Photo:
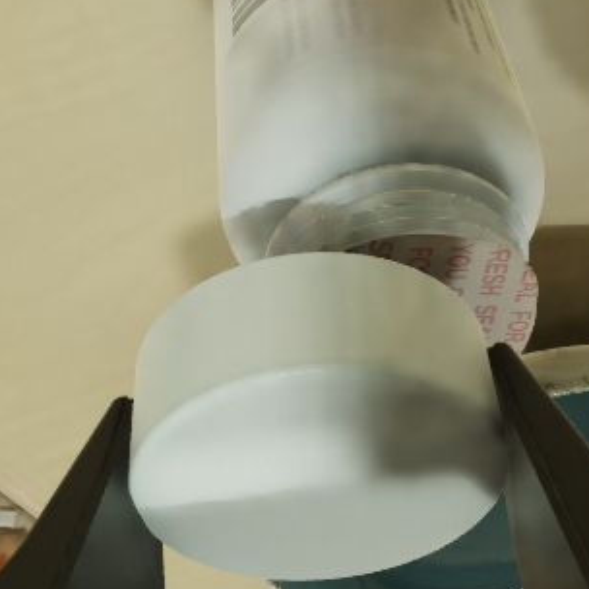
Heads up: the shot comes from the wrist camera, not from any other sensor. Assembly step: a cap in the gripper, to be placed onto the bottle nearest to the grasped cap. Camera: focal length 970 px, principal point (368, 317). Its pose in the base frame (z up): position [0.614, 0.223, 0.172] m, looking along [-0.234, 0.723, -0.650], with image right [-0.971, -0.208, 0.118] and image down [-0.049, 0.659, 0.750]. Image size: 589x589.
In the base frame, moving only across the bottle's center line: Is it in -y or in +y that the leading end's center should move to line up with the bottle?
+y
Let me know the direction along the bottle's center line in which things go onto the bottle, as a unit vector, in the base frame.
[0.00, 0.00, -1.00]
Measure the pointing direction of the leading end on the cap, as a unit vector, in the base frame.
[-0.03, 0.02, -1.00]
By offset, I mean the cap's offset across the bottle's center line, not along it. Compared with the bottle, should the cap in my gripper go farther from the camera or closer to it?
It should go farther from the camera.
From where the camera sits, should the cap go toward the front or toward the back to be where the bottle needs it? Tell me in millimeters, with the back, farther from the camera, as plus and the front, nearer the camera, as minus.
+6 mm
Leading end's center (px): (314, 377)
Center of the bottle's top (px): (410, 333)
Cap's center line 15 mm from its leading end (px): (322, 476)
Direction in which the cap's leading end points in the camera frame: [-0.10, -0.73, 0.67]
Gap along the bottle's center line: 9 mm
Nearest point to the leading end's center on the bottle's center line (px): (421, 387)
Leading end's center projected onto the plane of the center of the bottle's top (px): (308, 321)
